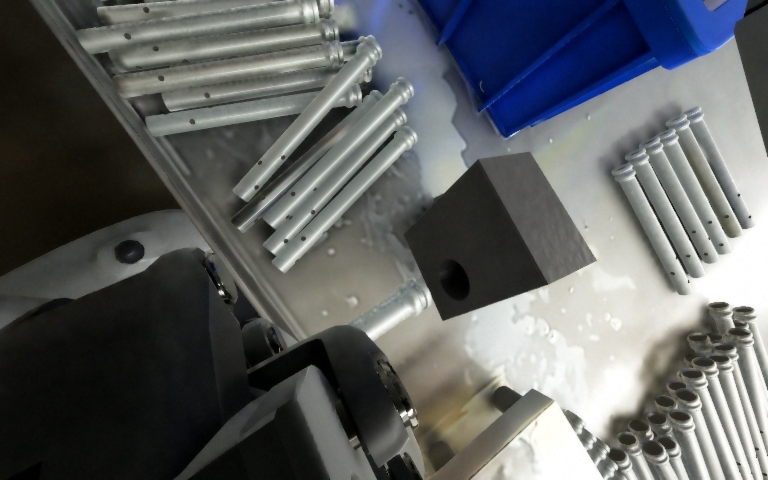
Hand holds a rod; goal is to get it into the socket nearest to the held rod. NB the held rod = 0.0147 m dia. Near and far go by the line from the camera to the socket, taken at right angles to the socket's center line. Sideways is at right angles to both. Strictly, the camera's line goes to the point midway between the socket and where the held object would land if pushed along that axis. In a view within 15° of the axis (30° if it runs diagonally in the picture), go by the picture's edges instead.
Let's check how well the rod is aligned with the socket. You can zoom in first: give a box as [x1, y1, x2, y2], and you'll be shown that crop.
[370, 240, 530, 400]
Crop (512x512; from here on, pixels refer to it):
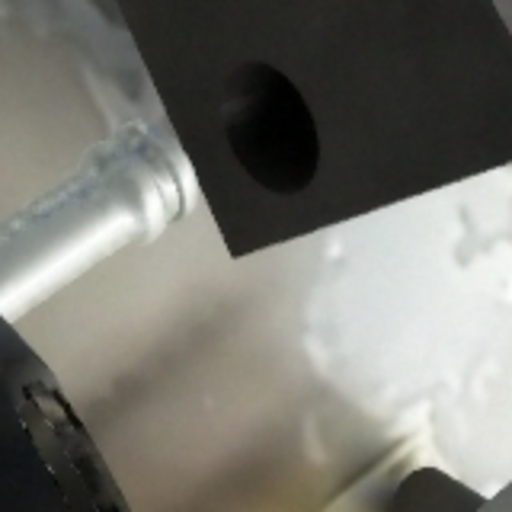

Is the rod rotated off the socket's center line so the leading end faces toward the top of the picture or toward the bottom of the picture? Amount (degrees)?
Up, 11°

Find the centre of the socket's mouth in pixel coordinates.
(267, 128)

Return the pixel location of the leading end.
(163, 164)

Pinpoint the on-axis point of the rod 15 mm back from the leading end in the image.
(78, 221)

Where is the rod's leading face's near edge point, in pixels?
(189, 155)

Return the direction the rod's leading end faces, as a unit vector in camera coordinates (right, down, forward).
[0.79, -0.41, 0.46]

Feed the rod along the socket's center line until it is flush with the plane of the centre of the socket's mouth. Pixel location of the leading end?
(266, 125)

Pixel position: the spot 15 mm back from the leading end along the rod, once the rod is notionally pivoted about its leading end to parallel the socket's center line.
(71, 199)
